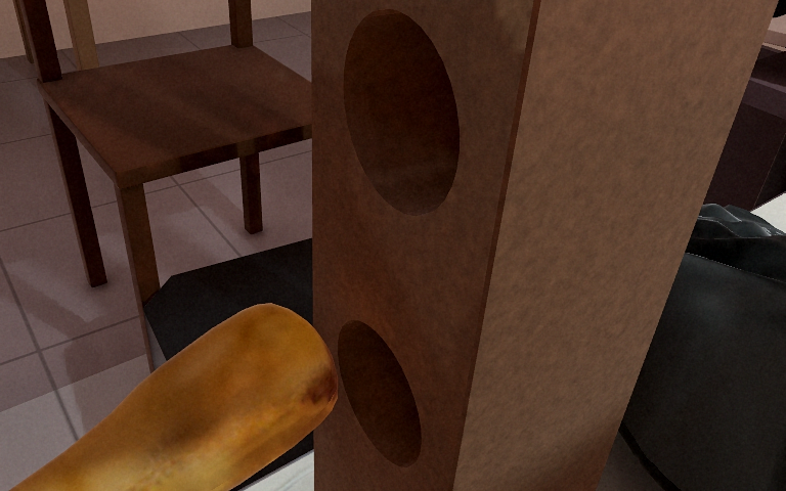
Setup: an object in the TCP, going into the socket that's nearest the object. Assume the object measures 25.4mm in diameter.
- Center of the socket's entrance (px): [376, 393]
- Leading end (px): [317, 341]
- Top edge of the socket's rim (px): [347, 321]
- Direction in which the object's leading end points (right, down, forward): [0.77, -0.53, 0.35]

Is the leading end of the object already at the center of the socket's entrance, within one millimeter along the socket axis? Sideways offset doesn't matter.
No
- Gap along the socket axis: 9.8 mm
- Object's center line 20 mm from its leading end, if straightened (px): [214, 380]
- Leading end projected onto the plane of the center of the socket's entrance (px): [362, 323]

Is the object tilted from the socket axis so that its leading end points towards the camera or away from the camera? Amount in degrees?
9.8 degrees towards

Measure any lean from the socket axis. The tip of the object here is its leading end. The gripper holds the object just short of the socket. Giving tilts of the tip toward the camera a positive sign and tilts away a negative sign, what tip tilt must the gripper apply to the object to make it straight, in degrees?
-9.8°

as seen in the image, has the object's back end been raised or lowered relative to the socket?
it's been lowered.

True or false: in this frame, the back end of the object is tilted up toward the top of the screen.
False

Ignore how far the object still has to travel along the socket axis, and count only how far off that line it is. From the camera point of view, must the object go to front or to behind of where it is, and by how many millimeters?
To behind, 6.3 mm
